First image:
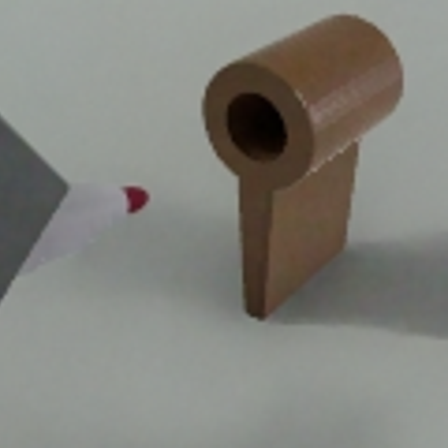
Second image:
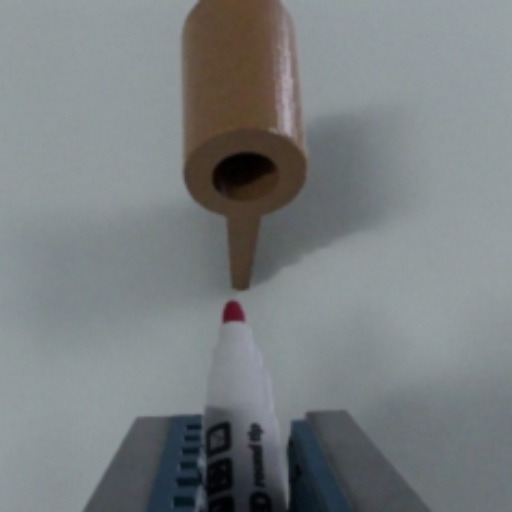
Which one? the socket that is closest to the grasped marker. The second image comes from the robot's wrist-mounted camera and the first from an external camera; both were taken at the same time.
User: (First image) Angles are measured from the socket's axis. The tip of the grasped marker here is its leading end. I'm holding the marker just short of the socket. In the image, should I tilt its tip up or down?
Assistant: Up
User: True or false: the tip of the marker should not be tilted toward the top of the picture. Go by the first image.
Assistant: False
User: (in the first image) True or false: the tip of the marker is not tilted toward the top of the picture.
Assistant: True
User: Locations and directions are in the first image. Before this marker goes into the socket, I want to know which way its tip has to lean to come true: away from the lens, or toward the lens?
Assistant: Toward the lens
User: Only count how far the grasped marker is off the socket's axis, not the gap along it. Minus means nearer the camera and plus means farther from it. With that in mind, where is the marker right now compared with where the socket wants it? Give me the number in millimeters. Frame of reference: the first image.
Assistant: +5 mm
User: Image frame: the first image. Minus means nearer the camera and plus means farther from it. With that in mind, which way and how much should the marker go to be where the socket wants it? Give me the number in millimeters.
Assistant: -5 mm
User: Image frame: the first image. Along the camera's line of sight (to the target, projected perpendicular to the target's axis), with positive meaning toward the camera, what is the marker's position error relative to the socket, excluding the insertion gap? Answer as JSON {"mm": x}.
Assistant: {"mm": -5}
